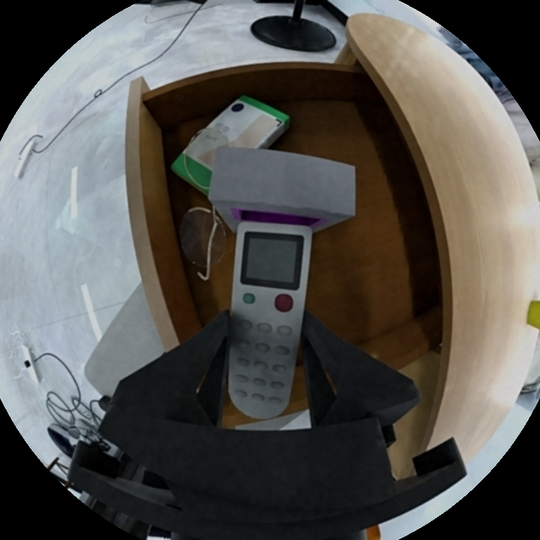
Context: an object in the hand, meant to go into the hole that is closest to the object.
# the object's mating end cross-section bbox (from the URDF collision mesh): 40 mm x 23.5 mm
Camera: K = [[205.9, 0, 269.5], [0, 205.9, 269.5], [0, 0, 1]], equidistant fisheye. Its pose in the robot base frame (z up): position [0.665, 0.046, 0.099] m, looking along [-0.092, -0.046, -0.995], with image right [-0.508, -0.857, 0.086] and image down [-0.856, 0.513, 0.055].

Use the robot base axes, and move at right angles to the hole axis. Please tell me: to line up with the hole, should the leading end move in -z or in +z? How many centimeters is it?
Can't tell exactly from this view: somewhere between 0.30 cm -z and 0.90 cm +z. A closer look or another angle would help.

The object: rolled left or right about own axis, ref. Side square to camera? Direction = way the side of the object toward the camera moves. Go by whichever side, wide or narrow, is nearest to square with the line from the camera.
Left

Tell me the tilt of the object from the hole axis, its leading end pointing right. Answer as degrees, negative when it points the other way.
0

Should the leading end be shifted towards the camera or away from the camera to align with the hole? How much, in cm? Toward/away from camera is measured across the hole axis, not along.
Hard to tell from this view: somewhere between 0.30 cm towards and 1.00 cm away. I'd look again from closer, or from another side.

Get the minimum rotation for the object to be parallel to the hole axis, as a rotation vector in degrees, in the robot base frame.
[0, 0, 0]

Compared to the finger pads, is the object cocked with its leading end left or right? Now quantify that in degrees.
Right, 5°

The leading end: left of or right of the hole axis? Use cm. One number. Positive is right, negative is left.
0.03

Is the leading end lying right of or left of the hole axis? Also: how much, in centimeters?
Right, 0.03 cm

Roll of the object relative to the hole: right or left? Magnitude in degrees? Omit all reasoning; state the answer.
Left, 15°

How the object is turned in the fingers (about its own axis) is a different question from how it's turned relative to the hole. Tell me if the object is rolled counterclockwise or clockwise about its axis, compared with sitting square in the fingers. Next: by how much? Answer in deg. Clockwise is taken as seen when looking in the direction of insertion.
Counterclockwise, 12°

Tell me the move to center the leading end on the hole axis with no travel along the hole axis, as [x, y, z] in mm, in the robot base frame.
[0.2, 0.3, -0.2]
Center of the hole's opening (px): (277, 218)
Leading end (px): (277, 227)
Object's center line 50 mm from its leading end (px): (269, 312)
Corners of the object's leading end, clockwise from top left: (239, 221), (311, 226), (310, 233), (250, 228)
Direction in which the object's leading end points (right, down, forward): [0.09, -0.99, -0.04]
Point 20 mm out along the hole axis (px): (274, 252)
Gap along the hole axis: 0.52 cm
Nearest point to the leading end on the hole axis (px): (277, 227)
